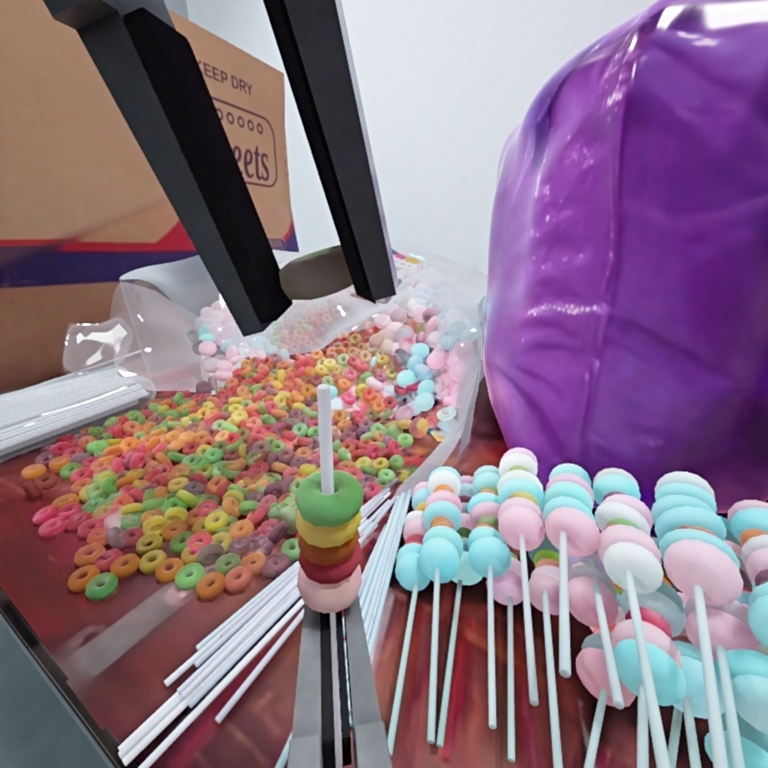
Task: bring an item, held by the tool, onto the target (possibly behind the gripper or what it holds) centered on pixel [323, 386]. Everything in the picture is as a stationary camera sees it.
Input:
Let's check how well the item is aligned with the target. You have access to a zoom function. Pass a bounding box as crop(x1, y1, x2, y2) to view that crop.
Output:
crop(220, 230, 460, 470)
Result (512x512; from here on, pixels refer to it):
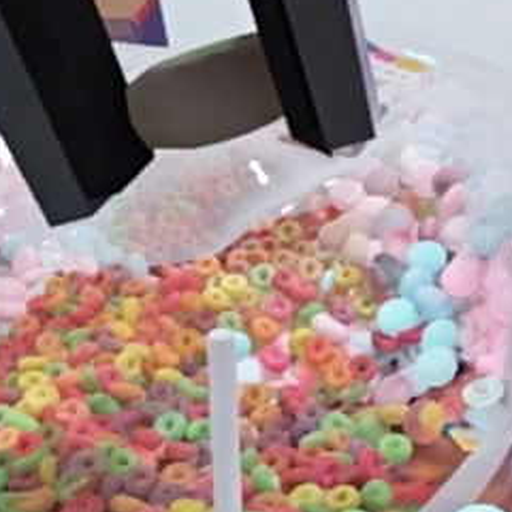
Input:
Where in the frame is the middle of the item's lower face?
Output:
[232, 128]
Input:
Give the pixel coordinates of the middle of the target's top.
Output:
[220, 333]
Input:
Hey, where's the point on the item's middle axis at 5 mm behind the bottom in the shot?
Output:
[214, 78]
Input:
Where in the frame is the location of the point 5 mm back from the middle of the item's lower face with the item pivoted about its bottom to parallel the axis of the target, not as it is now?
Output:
[230, 75]
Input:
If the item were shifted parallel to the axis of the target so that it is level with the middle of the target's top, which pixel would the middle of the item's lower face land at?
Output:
[240, 333]
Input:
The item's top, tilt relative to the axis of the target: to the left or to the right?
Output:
Left
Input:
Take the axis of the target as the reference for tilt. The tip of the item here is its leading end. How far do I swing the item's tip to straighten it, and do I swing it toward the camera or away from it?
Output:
2°, toward the camera
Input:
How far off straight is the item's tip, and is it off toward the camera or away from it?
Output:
2°, away from the camera
